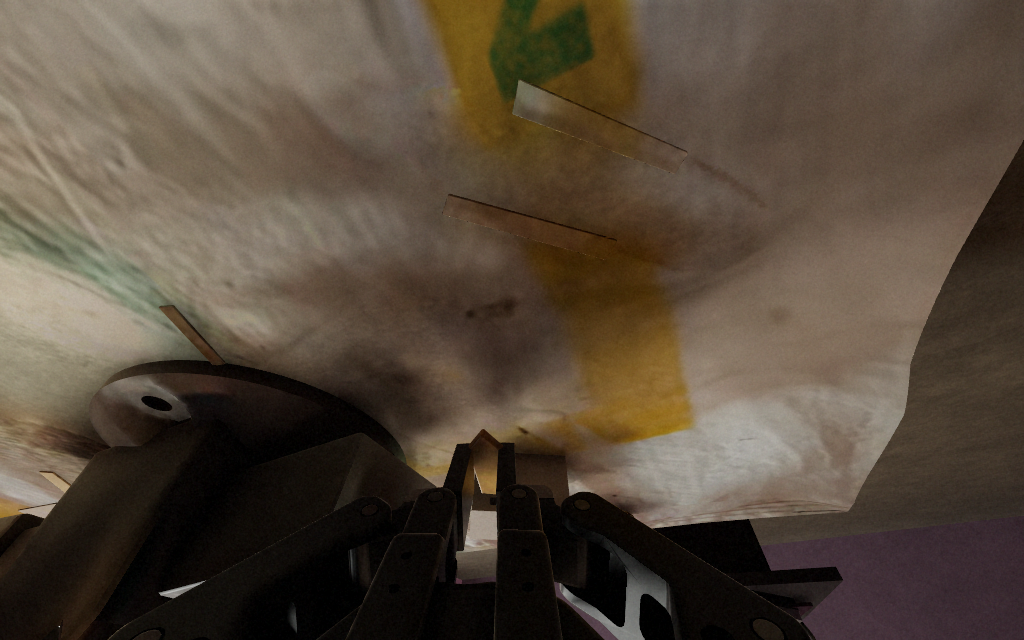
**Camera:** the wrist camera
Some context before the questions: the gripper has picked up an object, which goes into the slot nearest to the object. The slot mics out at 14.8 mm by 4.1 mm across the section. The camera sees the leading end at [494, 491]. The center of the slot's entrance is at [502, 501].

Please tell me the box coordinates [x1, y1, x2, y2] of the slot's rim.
[489, 497, 516, 506]
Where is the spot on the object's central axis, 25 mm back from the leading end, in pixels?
[490, 475]
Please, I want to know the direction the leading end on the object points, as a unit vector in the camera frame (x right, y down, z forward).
[0.02, 0.65, 0.76]
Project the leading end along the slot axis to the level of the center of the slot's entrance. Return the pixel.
[492, 501]
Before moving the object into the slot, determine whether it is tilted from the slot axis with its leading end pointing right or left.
Right
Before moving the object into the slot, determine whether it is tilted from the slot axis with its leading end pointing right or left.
Right
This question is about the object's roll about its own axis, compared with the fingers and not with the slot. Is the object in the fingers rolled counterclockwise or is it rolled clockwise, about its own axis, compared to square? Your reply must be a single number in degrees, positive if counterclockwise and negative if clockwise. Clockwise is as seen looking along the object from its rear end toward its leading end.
-6
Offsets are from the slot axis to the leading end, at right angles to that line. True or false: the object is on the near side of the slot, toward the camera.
True
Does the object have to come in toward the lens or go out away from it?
out
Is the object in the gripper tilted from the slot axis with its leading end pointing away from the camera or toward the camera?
Away
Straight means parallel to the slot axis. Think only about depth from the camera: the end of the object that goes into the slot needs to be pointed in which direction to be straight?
Toward the camera
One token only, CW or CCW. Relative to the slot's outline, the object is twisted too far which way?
CW
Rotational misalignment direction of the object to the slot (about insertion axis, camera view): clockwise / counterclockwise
clockwise
